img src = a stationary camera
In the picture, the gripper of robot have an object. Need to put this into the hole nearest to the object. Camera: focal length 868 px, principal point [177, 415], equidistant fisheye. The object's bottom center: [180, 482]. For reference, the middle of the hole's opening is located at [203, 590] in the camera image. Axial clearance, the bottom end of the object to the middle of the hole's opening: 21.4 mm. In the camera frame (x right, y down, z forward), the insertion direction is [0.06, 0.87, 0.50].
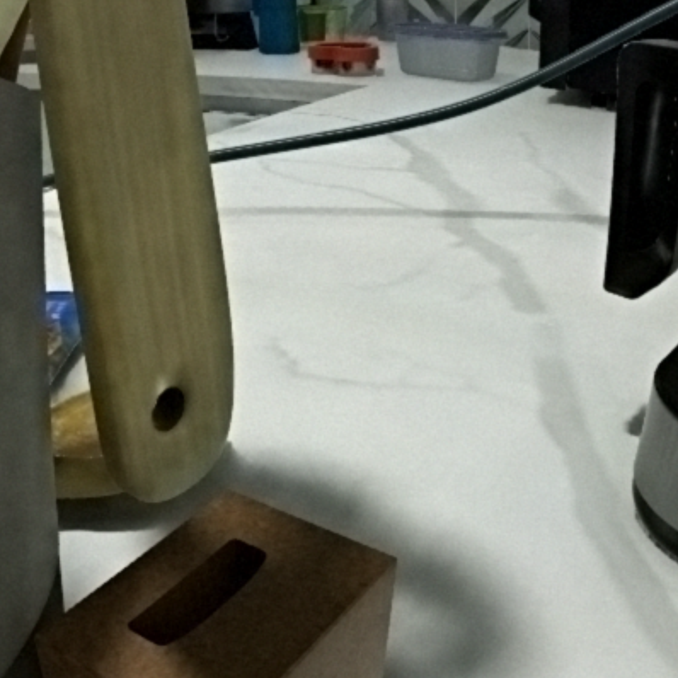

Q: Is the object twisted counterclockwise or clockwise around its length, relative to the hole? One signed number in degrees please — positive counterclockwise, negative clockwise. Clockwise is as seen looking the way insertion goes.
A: -3
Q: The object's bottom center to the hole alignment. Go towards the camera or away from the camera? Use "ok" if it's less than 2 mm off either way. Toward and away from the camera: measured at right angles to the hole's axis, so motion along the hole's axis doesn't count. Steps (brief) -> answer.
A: Bottom at [180, 482], hole at [203, 590]
Gap along the axis ≈ 21.4 mm
Pushed straight in, it lands at [187, 577]
Its miss has a component of 14.4 px away from the camera
Scale that way ≈ 3.54 px/mm
Offset = 14.4 / 3.54 = 4.1 mm
So: towards
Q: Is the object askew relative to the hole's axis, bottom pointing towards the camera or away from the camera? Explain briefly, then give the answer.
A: Bottom at [180, 482]
50 mm back along its center line: [148, 205]
If it were straight, that would be at [160, 198]
The difference has a component of 5.0 px towards the camera
At about 1.85 px/mm, that's 5.0 / 1.85 = 2.7 mm
Its back end leans asin(2.7 / 50) = 3° that way, so its bottom points away from the camera
So: away
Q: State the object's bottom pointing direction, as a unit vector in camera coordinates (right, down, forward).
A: [0.09, 0.83, 0.54]
